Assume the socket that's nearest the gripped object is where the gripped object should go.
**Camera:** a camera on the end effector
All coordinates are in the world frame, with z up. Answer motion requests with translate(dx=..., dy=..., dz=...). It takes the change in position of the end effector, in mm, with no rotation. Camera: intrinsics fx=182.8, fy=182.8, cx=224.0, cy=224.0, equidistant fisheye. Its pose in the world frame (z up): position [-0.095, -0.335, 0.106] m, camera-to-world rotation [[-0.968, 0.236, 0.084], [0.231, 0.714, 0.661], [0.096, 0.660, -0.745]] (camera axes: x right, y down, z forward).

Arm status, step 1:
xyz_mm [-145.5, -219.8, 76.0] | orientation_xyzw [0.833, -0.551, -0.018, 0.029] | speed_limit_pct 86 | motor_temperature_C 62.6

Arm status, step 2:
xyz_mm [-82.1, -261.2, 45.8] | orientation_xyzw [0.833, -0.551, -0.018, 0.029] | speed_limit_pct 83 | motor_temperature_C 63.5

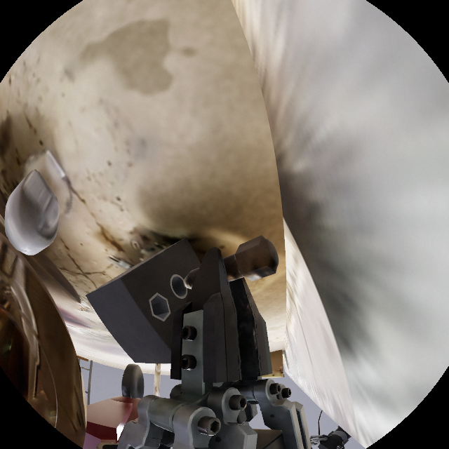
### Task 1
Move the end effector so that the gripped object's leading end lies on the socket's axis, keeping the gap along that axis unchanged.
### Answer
translate(dx=-1.5, dy=4.9, dz=-3.7)
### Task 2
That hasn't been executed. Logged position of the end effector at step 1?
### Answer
[-145.5, -219.8, 76.0]
